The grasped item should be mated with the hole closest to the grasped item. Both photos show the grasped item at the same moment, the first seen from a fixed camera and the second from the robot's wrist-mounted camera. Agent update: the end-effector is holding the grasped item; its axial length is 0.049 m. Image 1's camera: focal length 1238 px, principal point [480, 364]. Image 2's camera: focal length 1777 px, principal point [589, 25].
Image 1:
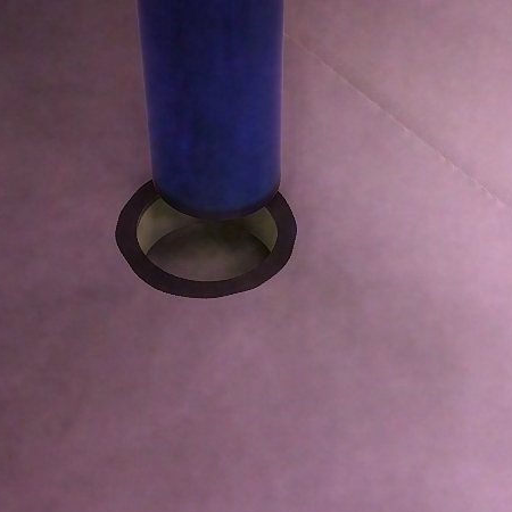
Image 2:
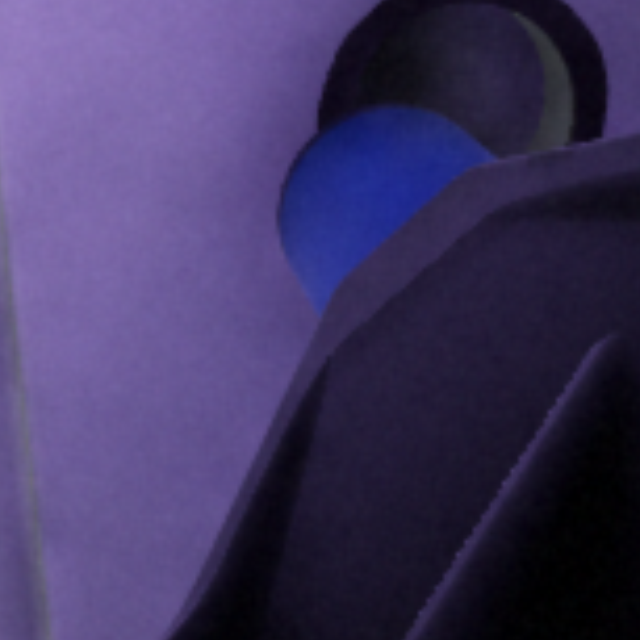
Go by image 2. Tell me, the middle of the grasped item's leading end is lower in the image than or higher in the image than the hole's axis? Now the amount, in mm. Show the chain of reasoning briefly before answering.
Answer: Leading end at [386, 209], hole at [466, 117]
Gap along the axis ≈ 0.2 mm
Pushed straight in, it lands at [385, 208]
Its miss has a component of 85.3 px down in the image
Scale that way ≈ 13.24 px/mm
Offset = 85.3 / 13.24 = 6.4 mm
Answer: 6.4 mm lower
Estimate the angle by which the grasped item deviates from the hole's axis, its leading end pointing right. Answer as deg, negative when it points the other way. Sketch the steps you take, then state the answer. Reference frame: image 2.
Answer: Leading end at [386, 209]
10 mm back along its center line: [417, 246]
If it were straight, that would be at [417, 246]
The difference has a component of 0.3 px right
At about 14.46 px/mm, that's 0.3 / 14.46 = 0.0 mm
Its rear end leans asin(0.0 / 10) = 0° that way
Answer: 0
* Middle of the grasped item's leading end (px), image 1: [217, 177]
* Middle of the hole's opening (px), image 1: [207, 228]
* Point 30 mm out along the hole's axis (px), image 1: [199, 33]
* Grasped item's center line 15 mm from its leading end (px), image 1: [213, 86]
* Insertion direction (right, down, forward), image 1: [-0.14, 0.60, 0.79]
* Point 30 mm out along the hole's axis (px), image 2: [597, 222]
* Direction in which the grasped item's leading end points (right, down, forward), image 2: [-0.32, -0.16, 0.93]
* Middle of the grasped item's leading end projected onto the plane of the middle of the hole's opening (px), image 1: [217, 178]
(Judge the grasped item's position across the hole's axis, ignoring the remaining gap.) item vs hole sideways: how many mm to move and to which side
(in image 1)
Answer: 1.4 mm, left
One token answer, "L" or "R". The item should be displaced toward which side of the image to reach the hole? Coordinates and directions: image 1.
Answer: L
